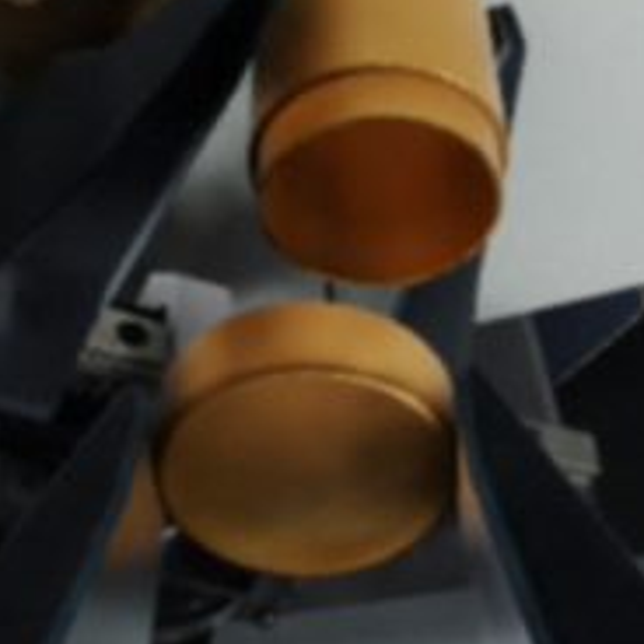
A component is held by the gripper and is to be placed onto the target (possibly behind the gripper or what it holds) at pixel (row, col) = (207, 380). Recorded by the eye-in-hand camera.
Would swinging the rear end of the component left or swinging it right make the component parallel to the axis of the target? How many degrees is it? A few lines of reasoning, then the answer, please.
Leading end at [306, 416]
10 mm back along its center line: [306, 480]
If it were straight, that would be at [305, 492]
The difference has a component of 1.1 px right
At about 9.39 px/mm, that's 1.1 / 9.39 = 0.1 mm
Its rear end leans asin(0.1 / 10) = 1° that way, so its leading end points left
Final answer: 1° left
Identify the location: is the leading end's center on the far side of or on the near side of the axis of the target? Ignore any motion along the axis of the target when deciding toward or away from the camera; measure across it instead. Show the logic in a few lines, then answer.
Leading end at [306, 416], target at [380, 207]
Gap along the axis ≈ 27.7 mm
Pushed straight on, it lands at [308, 235]
Its miss has a component of 26.6 px to the far side
Scale that way ≈ 5.49 px/mm
Offset = 26.6 / 5.49 = 4.8 mm
Final answer: Far side
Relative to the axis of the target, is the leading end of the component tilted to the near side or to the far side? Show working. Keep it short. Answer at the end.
If it were straight, the component would be seen about 55° from end-on
It's seen about 43° from end-on
Its rear end leans 55 - 43 = 12° to the near side, so its leading end points to the far side
Final answer: Far side
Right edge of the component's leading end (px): [455, 411]
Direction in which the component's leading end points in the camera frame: [0.04, -0.47, 0.88]
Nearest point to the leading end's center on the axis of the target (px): [388, 389]
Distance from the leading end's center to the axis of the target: 10.3 mm
